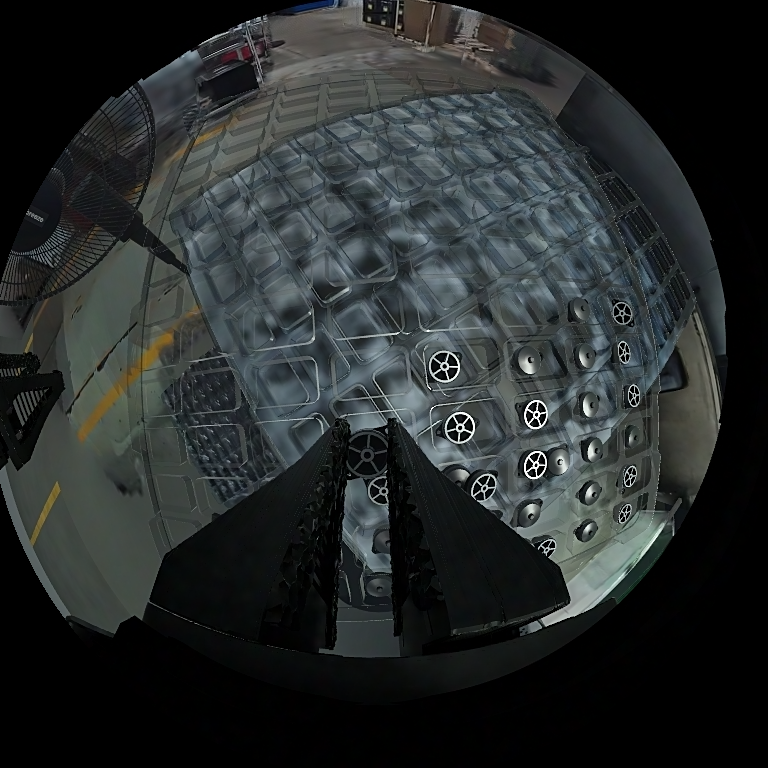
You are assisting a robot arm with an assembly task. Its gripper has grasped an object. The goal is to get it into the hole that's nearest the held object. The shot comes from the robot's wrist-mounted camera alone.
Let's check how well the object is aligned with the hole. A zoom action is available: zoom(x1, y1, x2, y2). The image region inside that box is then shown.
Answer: zoom(300, 380, 460, 540)
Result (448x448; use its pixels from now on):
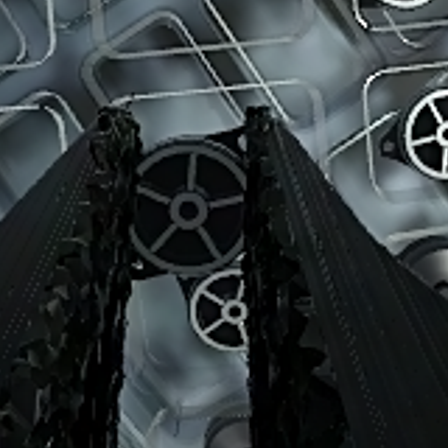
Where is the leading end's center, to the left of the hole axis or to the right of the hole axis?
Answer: left
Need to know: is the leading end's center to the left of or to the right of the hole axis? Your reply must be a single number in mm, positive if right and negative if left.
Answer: -3.6
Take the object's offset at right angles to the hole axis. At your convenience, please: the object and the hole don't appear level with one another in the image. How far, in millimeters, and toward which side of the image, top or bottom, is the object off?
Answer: Toward the bottom, 1.2 mm
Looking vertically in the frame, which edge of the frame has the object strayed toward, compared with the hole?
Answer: The bottom edge
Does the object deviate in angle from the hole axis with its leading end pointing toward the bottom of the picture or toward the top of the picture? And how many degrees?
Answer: 1.6° down
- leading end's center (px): (190, 202)
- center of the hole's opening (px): (216, 158)
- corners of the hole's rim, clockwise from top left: (96, 98), (322, 75), (335, 215), (113, 237)
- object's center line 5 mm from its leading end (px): (188, 208)
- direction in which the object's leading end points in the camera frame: [-0.02, 0.08, 1.00]
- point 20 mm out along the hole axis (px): (216, 175)
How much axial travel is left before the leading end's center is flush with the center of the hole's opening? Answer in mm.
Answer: Unclear from nearly end-on: roughly 32 to 48 mm. A side view would settle it.
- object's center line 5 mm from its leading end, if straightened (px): (188, 209)
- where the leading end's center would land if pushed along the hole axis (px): (197, 164)
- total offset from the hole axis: 3.8 mm
